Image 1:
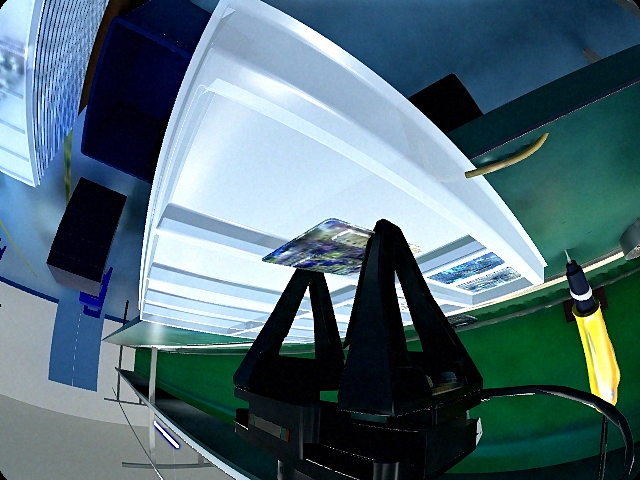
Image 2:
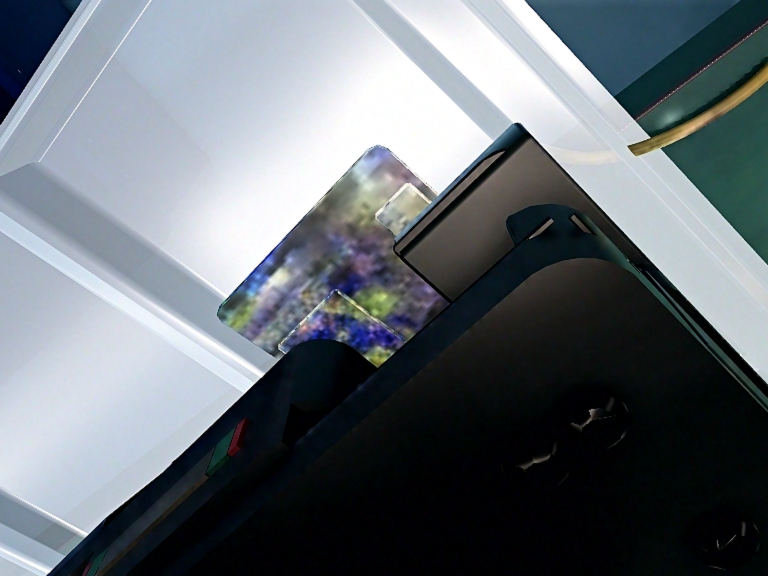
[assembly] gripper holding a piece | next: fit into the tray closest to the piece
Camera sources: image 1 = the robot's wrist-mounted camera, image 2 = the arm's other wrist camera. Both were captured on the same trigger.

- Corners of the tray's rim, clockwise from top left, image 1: [201, 87], [488, 248], [386, 288], [155, 228]
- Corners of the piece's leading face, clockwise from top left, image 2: [377, 138], [571, 312], [408, 443], [211, 313]

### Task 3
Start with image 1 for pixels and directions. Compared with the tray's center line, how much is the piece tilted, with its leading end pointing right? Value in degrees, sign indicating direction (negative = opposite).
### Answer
-1

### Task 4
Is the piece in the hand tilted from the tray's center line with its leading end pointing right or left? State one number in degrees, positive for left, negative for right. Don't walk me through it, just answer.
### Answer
1
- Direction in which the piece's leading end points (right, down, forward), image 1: [-0.04, -0.92, 0.38]

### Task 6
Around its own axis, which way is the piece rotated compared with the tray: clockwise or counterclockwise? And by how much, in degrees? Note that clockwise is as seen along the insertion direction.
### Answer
1° clockwise

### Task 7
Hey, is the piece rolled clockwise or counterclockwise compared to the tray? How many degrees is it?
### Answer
1° clockwise
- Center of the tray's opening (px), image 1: [343, 239]
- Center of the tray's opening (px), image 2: [395, 276]
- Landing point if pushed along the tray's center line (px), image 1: [343, 246]
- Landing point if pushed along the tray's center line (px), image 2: [394, 304]

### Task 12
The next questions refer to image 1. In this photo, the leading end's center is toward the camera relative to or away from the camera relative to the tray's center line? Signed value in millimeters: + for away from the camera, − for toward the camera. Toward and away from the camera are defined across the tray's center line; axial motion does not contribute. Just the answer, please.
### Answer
8

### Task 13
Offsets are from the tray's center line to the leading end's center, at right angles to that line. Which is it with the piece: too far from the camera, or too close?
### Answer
Too far from the camera, 8 mm.
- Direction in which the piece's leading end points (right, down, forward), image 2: [-0.06, -0.51, 0.86]
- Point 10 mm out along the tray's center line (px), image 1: [344, 258]
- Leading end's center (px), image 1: [343, 254]

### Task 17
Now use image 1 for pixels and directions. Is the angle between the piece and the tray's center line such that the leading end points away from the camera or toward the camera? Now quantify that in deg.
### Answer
5° toward

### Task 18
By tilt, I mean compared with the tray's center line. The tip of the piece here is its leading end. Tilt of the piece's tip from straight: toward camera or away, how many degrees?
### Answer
Toward, 5°
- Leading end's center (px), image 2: [395, 312]
